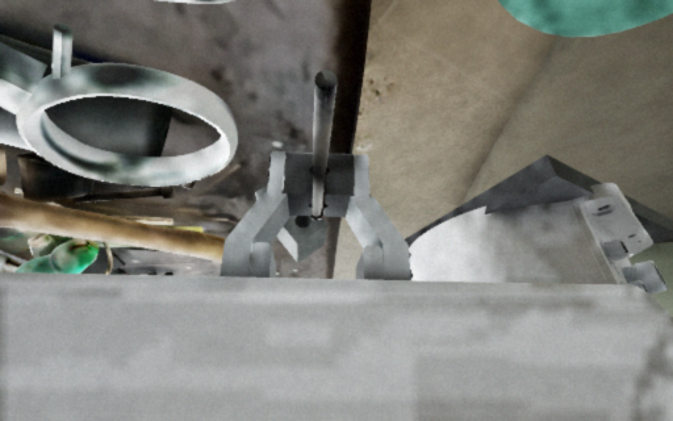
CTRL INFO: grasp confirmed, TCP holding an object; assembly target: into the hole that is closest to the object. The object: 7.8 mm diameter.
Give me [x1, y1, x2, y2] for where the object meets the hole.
[230, 130, 370, 270]
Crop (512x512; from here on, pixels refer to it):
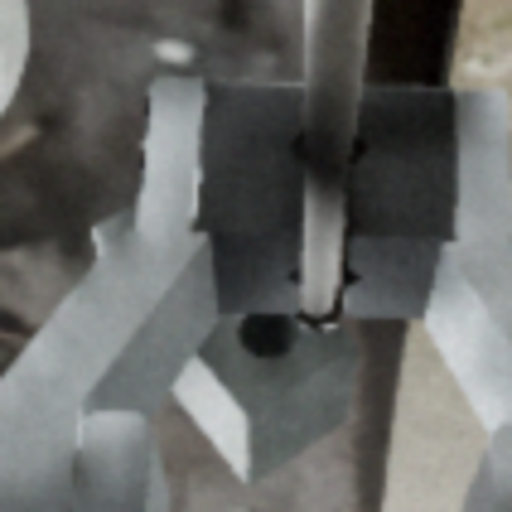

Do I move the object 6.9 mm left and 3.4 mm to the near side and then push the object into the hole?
No. Swing the object's rear end 17.6 degrees to the far side, pivoting on its leading end. Then make that move, and push it straight in.

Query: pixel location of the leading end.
[316, 306]

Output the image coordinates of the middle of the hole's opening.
[268, 331]

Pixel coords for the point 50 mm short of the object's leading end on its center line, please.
[323, 216]

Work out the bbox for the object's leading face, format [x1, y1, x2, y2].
[289, 279, 343, 332]

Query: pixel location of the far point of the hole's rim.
[269, 305]

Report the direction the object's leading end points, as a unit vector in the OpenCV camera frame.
[-0.07, 0.21, 0.98]

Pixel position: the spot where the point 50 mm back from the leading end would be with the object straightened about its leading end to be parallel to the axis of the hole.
[328, 96]

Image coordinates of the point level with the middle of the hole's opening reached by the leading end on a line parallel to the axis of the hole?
[316, 313]
